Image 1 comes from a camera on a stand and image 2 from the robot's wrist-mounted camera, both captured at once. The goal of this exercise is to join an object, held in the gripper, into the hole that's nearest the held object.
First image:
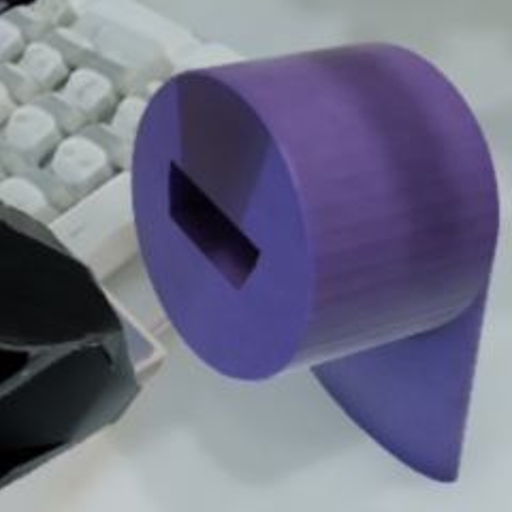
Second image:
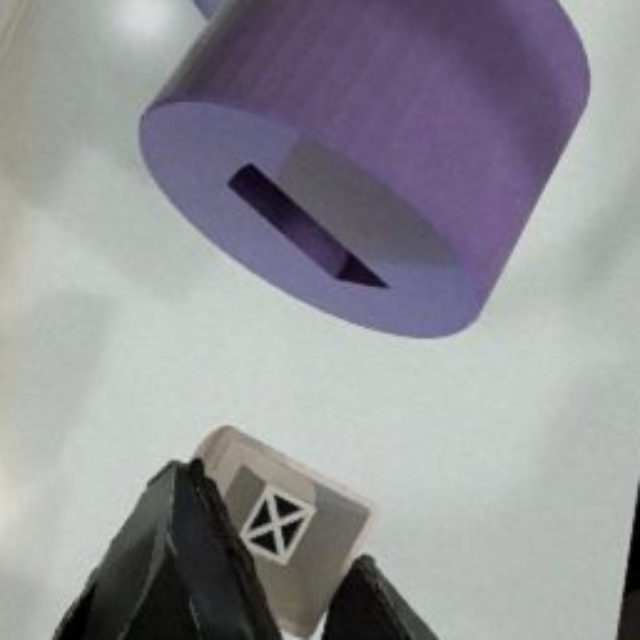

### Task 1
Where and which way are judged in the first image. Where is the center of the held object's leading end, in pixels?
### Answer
[114, 317]
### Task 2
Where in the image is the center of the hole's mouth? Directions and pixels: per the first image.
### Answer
[207, 227]
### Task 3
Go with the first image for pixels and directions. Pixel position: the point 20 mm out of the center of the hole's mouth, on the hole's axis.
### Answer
[88, 255]
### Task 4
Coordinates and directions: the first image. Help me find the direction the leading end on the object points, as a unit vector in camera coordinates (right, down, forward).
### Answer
[0.84, -0.42, 0.33]
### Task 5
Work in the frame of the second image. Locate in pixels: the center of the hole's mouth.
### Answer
[302, 230]
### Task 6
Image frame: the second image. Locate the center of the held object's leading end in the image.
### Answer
[292, 457]
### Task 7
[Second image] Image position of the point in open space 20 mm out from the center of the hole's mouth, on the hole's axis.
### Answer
[218, 368]
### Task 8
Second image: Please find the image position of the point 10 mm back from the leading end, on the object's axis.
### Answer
[250, 533]
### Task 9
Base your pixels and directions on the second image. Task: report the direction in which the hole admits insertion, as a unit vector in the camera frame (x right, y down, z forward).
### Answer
[0.48, -0.79, 0.38]
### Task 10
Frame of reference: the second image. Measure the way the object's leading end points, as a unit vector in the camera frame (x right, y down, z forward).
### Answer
[0.48, -0.86, 0.14]
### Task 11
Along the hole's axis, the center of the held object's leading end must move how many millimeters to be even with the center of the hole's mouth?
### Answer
23.3 mm
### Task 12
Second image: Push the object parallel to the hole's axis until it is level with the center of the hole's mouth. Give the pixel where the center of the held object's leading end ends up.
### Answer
[381, 296]
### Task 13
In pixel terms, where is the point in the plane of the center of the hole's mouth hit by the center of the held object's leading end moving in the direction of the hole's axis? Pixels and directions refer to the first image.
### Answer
[261, 278]
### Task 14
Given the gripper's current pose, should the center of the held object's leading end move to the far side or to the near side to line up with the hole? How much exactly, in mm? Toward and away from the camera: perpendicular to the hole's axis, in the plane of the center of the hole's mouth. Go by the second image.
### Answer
5.6 mm to the near side
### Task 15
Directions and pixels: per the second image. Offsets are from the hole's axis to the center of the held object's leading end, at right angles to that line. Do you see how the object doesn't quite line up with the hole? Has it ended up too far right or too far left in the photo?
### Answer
It's ended up too far right.
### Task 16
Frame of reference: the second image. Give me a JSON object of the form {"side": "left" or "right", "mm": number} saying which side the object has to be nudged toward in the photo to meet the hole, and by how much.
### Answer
{"side": "left", "mm": 12.6}
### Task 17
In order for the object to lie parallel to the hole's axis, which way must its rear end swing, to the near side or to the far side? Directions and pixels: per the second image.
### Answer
near side
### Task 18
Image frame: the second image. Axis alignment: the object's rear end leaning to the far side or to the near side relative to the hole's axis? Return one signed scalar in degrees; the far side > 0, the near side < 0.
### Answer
14
